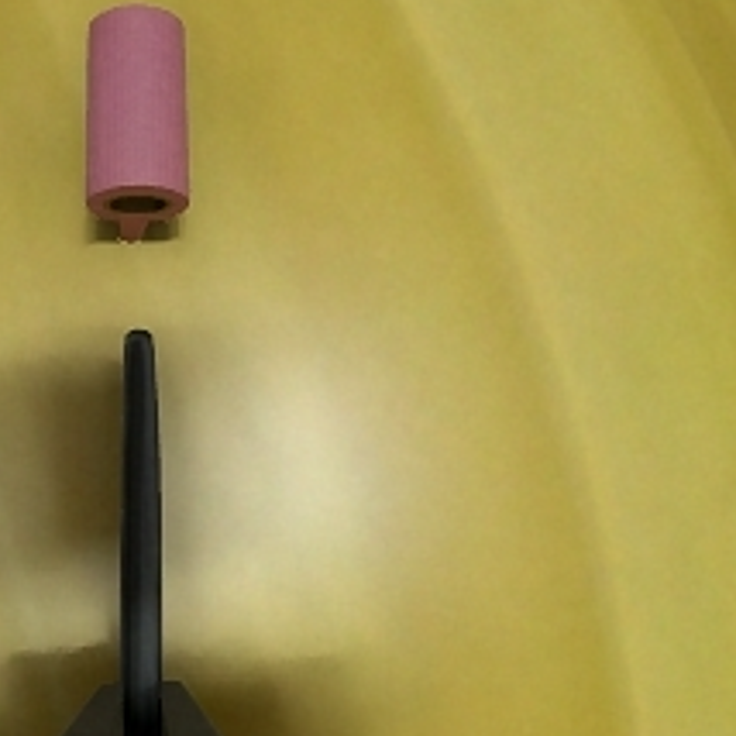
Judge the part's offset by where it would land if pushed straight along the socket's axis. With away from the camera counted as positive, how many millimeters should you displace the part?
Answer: 8.0 mm

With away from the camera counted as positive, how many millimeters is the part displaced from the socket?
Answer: -8.0 mm
